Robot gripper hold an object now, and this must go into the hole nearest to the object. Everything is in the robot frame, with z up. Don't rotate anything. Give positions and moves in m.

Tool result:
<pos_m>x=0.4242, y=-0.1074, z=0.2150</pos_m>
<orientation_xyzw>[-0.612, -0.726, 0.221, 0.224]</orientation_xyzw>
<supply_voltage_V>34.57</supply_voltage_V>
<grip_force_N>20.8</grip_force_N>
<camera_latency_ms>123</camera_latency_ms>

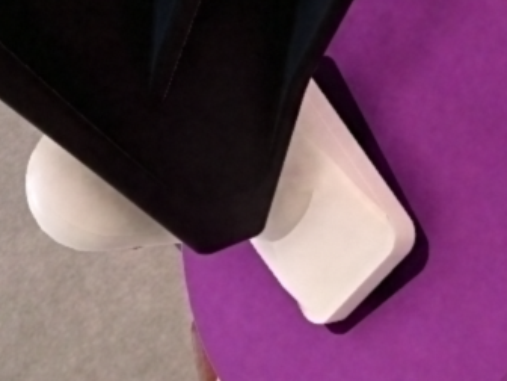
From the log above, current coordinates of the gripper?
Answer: x=0.4242, y=-0.1074, z=0.2150

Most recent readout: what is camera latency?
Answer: 123 ms
